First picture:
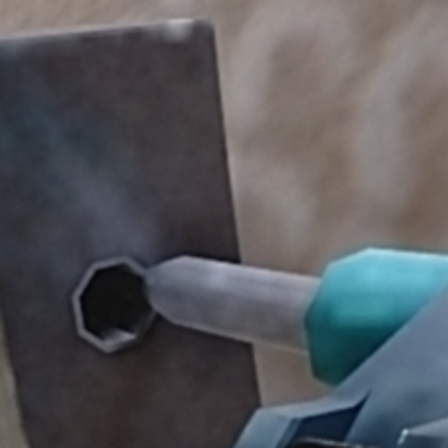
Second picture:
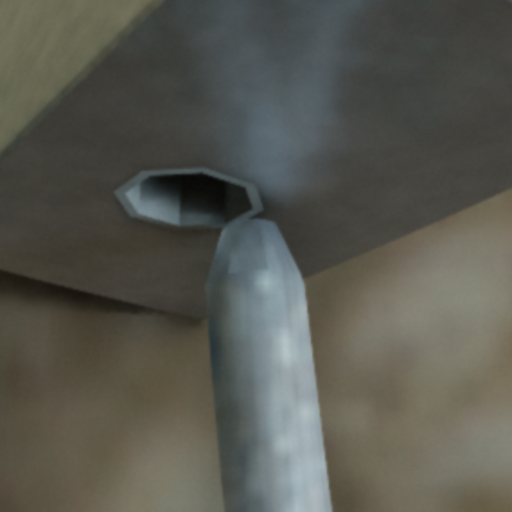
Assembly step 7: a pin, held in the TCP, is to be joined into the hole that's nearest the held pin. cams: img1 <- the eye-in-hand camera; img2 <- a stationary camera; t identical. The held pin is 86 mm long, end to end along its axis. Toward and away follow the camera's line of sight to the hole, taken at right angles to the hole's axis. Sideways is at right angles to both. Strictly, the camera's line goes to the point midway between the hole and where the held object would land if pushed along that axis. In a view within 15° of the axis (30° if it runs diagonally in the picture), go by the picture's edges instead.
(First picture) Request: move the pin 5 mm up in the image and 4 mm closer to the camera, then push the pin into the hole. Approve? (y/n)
No. That move goes the wrong way. Swing the pin's back end 4.2° down in the image and 3.0° closer to the camera, pivoting on its leading end. Shift the pin 5 mm down in the image and 4 mm closer to the camera. Then push it straight in.
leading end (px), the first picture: (154, 284)
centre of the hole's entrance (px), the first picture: (116, 304)
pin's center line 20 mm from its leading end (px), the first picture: (242, 303)
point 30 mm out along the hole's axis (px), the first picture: (236, 351)
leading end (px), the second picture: (250, 227)
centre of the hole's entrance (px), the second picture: (189, 201)
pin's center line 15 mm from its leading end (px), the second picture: (264, 377)
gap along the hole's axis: 2 mm
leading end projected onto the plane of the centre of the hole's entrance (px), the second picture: (250, 210)
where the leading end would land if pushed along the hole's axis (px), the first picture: (148, 282)
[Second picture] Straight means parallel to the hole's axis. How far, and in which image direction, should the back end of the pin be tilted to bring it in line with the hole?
5.0° to the left
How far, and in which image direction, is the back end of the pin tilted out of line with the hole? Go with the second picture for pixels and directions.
5.0° to the right
